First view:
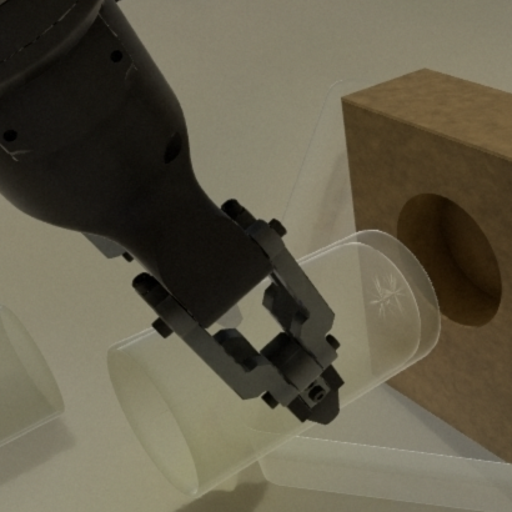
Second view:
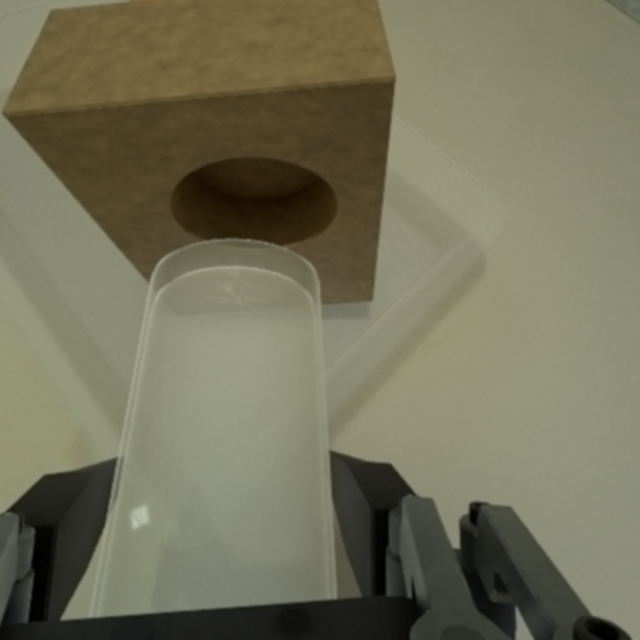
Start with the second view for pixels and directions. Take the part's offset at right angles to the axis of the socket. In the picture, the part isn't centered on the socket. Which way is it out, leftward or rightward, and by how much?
Leftward, 6.0 mm
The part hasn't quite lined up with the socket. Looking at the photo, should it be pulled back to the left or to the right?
It should be pulled back to the right.
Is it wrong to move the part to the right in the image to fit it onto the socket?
No
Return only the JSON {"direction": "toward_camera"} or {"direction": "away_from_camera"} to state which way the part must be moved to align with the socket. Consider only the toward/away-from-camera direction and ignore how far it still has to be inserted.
{"direction": "toward_camera"}
